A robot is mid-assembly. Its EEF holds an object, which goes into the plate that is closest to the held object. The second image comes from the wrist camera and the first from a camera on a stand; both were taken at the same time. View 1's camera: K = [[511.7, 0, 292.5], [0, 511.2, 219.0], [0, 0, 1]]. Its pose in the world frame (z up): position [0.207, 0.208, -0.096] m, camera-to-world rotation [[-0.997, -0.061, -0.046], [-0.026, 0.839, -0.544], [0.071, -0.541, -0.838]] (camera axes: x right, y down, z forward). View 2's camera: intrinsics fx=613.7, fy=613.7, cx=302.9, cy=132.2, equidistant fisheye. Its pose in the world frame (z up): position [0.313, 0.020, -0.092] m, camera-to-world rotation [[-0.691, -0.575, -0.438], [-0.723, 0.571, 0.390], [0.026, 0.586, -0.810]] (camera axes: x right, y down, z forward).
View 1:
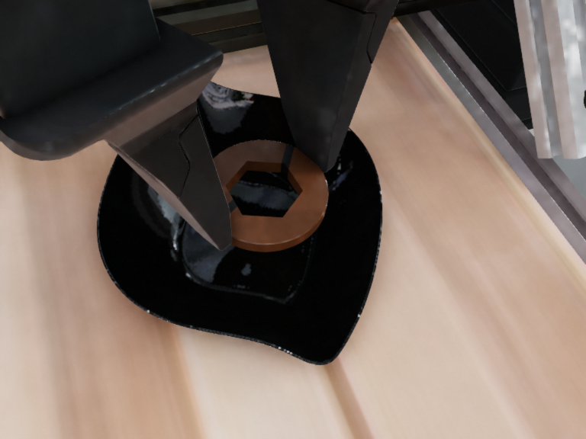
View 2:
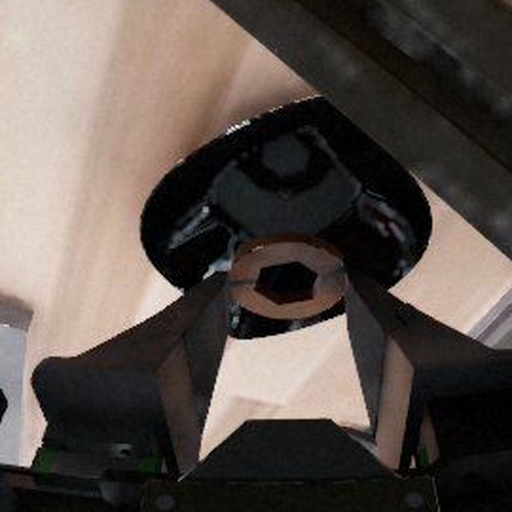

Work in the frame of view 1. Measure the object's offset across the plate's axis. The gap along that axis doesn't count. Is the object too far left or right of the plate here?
right
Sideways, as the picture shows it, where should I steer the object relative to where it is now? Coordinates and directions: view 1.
Further left
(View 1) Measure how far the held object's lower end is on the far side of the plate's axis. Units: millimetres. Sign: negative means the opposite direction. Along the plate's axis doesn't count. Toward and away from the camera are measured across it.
-5.4
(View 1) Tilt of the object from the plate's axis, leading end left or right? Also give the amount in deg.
0°
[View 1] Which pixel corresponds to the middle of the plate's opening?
[244, 195]
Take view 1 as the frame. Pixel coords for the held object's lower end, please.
[263, 197]
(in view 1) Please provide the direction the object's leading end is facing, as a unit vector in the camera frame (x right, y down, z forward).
[-0.08, 0.54, 0.84]
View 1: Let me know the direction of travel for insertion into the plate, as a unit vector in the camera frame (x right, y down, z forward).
[-0.07, 0.54, 0.84]
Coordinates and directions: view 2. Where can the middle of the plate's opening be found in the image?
[285, 240]
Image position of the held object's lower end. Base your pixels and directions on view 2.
[287, 272]
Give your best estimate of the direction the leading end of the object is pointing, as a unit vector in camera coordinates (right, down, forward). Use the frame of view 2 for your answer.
[-0.03, -0.59, 0.81]
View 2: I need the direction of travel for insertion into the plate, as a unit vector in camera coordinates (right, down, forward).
[-0.03, -0.59, 0.81]
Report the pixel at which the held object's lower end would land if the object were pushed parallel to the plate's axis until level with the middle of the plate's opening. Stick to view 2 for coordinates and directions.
[287, 257]
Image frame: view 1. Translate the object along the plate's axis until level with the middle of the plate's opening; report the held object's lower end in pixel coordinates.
[263, 210]
